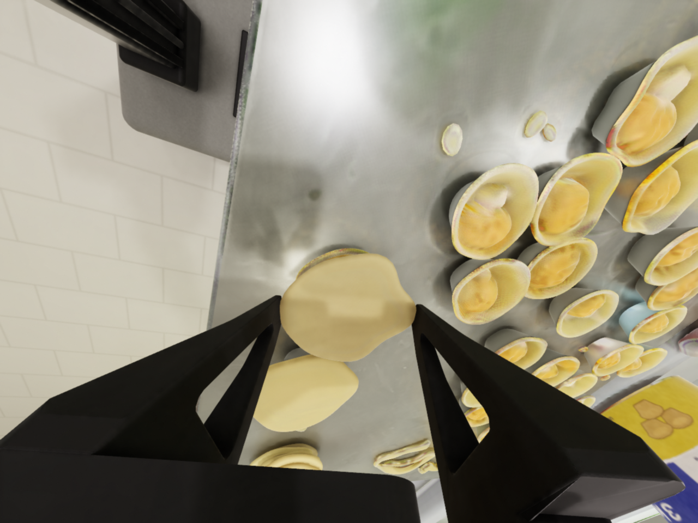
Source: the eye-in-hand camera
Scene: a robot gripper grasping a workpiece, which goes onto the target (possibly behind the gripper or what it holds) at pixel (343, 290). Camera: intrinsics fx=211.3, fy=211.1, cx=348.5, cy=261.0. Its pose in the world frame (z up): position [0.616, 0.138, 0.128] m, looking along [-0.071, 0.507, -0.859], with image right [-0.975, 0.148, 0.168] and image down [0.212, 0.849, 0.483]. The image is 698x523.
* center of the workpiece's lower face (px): [351, 304]
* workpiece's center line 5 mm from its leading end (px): [351, 310]
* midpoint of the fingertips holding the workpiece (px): [348, 308]
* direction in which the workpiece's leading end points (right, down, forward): [0.03, -0.48, 0.87]
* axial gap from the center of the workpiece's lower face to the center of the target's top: 9 mm
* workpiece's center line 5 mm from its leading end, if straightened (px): [352, 310]
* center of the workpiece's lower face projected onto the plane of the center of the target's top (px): [348, 293]
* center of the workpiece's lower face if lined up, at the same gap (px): [346, 301]

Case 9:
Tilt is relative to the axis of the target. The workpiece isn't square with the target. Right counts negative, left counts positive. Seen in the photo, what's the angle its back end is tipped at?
11°

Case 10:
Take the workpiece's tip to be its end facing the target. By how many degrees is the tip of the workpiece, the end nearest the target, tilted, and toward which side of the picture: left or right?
11° to the right

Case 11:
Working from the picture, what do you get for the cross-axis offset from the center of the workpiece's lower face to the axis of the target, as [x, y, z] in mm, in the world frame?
[2.5, -2.6, 0.0]

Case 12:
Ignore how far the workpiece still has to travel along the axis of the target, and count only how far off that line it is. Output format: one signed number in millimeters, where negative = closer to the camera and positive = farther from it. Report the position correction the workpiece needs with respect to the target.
-3

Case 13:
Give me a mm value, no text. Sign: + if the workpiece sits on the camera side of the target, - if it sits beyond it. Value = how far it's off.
-3

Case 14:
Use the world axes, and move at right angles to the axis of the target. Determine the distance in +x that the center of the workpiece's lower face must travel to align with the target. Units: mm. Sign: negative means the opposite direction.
2

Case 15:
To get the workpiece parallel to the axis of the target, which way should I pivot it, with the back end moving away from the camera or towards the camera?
away

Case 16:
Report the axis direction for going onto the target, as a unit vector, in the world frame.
[0.00, 0.00, -1.00]
